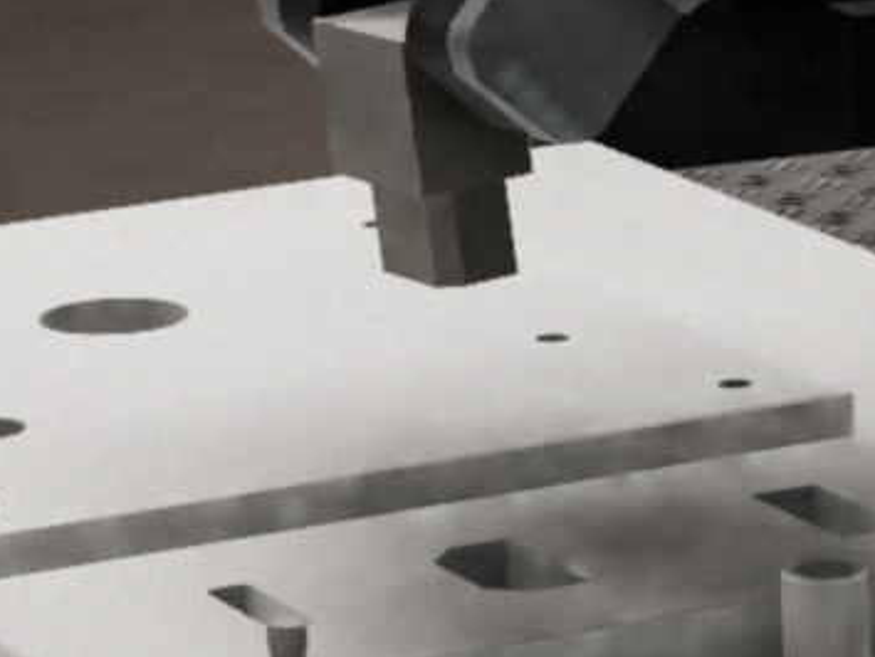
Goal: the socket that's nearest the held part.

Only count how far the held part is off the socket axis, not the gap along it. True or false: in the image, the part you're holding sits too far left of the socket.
True

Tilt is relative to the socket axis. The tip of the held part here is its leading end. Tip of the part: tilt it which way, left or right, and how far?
6° to the left

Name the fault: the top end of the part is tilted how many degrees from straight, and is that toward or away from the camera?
2 degrees away from the camera

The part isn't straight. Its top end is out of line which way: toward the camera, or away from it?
away

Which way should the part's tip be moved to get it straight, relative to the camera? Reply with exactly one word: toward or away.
away
